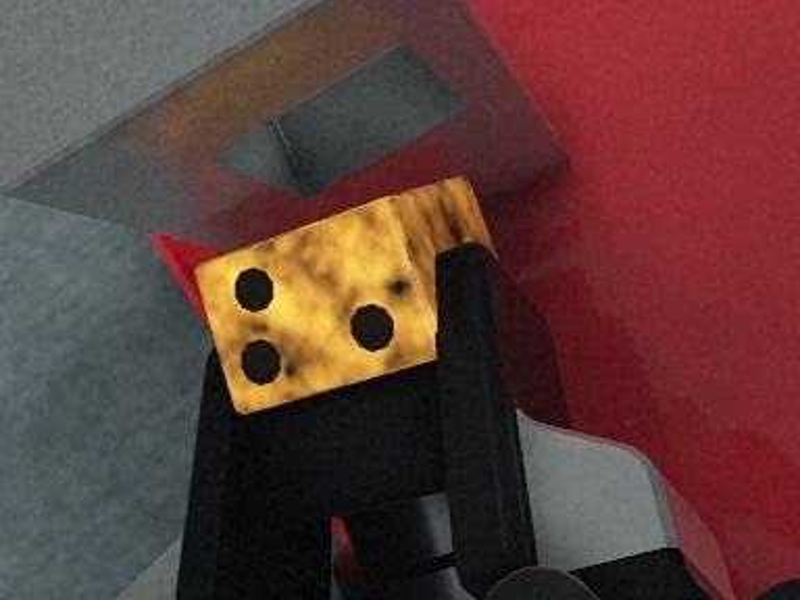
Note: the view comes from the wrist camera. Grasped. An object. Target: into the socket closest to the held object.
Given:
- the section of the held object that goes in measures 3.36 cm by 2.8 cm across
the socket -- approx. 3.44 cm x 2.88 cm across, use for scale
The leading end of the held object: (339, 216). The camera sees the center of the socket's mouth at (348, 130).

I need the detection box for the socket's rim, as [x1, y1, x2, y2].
[203, 38, 467, 200]

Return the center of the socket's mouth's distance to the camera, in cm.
13.4 cm

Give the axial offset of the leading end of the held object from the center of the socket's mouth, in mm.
9.9 mm

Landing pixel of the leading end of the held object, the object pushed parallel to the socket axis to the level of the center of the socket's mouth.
(310, 152)

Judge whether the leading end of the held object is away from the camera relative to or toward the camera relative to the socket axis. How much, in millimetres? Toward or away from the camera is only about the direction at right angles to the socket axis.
Away, 1.3 mm

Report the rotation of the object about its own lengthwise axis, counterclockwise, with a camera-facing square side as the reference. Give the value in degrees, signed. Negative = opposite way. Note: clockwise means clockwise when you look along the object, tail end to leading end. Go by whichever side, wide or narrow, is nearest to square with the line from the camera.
24

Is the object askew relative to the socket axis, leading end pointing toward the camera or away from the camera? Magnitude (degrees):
Toward, 15°

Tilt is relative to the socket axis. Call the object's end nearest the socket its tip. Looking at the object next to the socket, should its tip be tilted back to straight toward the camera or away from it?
Its tip should be tilted back away from the camera.

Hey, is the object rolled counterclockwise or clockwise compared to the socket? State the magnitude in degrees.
Counterclockwise, 9°

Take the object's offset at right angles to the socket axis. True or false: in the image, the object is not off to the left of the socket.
False

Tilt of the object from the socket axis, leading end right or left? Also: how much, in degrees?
Right, 6°

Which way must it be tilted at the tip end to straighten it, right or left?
left

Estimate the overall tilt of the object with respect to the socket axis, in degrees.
16°
